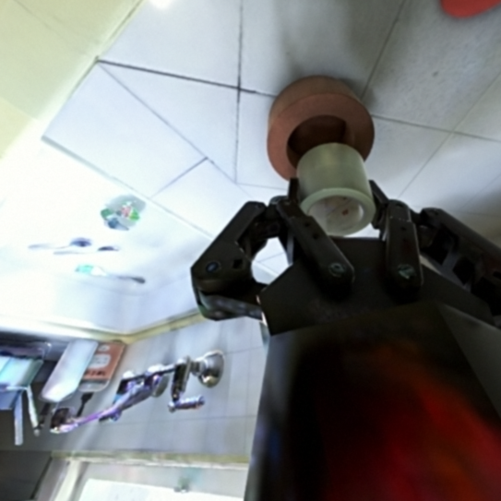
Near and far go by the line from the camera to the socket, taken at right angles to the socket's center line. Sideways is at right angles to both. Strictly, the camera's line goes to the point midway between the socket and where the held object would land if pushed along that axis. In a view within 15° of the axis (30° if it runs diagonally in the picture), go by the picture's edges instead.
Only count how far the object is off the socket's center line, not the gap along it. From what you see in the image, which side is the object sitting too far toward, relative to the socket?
The right

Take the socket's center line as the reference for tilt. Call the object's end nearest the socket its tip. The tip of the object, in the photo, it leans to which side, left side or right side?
right

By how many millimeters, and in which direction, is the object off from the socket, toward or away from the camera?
18.3 mm away from the camera

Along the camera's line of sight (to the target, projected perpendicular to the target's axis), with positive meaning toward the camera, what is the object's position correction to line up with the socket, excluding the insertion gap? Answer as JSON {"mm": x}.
{"mm": 18.3}

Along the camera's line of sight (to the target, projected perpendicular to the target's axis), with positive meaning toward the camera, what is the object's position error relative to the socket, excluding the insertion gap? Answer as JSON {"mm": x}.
{"mm": -18.3}
